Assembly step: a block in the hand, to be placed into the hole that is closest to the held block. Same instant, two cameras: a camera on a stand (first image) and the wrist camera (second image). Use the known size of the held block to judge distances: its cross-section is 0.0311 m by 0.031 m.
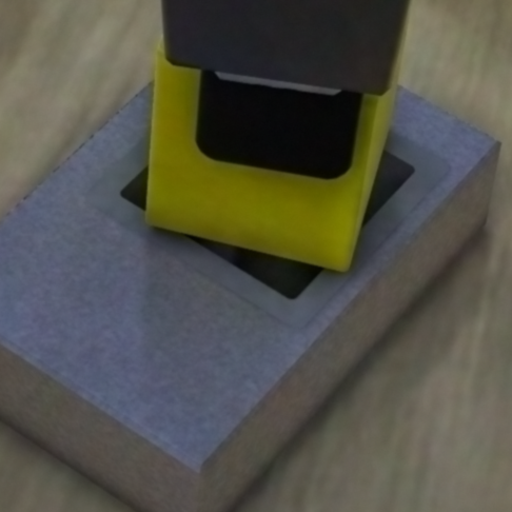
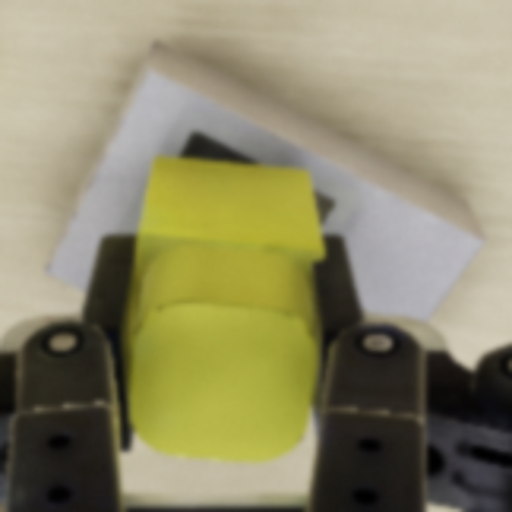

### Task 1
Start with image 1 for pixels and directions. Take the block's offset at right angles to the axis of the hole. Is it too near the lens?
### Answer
No
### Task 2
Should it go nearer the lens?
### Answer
Yes
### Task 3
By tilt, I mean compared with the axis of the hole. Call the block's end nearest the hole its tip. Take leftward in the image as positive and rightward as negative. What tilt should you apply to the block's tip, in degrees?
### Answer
-2°
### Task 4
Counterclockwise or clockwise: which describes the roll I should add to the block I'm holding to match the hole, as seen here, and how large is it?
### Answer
Clockwise, 22°.
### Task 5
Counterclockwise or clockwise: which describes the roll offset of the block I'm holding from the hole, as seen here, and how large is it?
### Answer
Counterclockwise, 22°.
